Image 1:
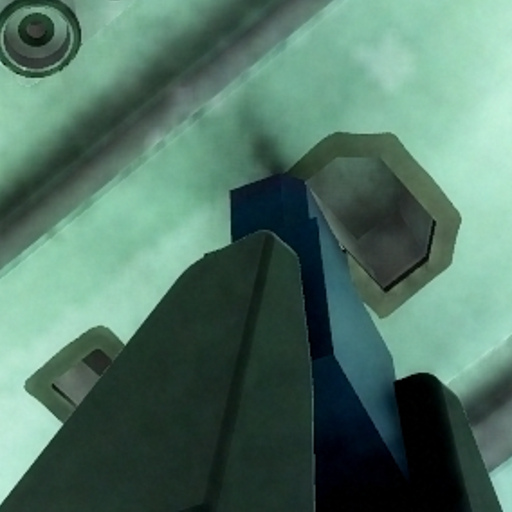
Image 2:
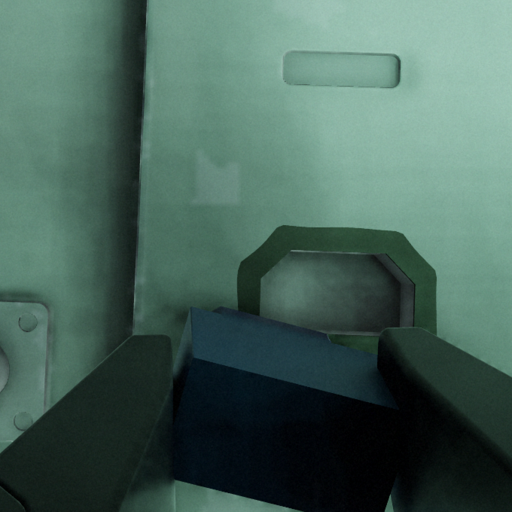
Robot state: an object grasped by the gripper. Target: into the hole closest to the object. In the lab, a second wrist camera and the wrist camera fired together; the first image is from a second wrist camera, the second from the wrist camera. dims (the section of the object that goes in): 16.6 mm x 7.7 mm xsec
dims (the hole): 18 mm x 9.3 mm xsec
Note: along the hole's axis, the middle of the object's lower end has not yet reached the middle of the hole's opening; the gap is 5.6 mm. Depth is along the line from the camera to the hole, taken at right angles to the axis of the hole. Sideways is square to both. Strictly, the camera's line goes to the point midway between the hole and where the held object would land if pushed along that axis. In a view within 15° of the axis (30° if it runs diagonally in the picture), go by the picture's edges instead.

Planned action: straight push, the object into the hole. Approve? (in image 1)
Not yet. Swing the object's rear end 13° right and 7° closer to the camera, pivoting on its leading end. Twist it 11° counterclockwise, as seen from its rear end. Move the object 8.8 mm right and 7.0 mm farther from the camera. Then slide it straight in.
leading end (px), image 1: (293, 233)
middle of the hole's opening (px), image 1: (375, 218)
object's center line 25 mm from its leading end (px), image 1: (313, 432)
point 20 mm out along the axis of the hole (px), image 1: (437, 325)
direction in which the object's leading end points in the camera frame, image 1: [0.01, -0.52, 0.85]
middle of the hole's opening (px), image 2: (339, 292)
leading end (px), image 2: (264, 351)
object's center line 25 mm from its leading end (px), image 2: (285, 437)
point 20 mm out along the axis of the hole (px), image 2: (357, 296)
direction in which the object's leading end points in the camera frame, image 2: [-0.02, -0.20, 0.98]
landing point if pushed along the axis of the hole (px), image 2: (263, 347)
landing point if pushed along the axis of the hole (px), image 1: (281, 206)
